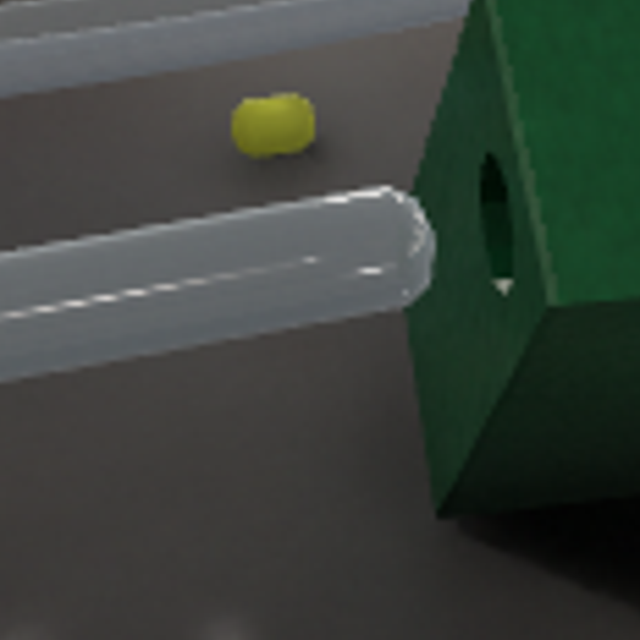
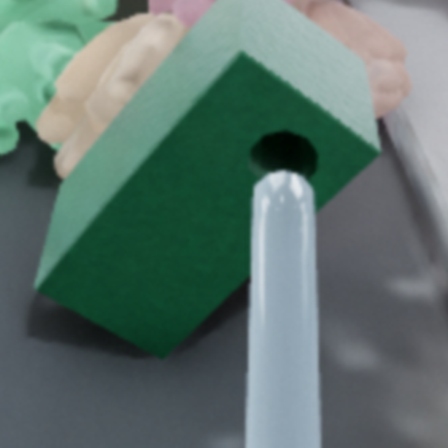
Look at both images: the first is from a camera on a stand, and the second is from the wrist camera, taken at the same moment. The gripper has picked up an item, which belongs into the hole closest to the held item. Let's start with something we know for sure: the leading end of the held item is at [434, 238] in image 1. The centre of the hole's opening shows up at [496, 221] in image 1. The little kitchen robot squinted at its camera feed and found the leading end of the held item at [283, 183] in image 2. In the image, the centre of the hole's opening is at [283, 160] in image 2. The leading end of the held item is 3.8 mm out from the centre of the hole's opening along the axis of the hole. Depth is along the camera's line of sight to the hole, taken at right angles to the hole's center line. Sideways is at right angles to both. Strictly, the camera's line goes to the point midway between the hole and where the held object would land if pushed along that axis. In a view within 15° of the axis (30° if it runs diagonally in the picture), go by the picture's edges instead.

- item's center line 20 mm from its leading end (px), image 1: [99, 299]
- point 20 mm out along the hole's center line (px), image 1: [163, 251]
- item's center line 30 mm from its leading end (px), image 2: [283, 378]
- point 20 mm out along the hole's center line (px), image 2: [287, 260]
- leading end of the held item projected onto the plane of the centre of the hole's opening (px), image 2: [282, 166]
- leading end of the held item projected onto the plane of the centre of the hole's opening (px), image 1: [495, 232]
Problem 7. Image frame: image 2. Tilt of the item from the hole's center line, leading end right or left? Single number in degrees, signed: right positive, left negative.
1
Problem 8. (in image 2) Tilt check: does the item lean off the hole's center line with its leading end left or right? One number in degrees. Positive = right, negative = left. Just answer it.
1
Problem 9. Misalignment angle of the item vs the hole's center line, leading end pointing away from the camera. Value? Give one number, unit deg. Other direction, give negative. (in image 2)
-6
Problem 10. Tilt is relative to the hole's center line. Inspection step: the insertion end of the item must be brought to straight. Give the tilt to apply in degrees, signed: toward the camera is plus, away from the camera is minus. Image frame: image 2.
-6°
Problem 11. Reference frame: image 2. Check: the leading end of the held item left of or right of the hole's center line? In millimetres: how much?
0 mm
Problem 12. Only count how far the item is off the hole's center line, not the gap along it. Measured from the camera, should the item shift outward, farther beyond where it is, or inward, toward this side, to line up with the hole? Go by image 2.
Inward
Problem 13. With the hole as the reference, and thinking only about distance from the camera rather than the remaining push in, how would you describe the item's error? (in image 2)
Further from the camera than the target
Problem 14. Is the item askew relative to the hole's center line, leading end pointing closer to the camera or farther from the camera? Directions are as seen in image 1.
closer
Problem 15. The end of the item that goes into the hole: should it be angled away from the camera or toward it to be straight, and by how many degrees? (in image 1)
Away from the camera, 4°
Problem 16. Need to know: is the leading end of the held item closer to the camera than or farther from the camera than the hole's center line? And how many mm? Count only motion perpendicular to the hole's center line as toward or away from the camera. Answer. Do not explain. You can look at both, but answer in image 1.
farther, 1 mm
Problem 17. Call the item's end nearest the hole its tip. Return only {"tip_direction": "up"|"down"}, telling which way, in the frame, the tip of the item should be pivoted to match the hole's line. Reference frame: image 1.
{"tip_direction": "down"}
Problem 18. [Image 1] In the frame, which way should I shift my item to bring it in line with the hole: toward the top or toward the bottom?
top
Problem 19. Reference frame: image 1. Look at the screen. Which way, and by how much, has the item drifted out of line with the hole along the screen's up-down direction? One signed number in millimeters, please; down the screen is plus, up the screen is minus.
+1 mm
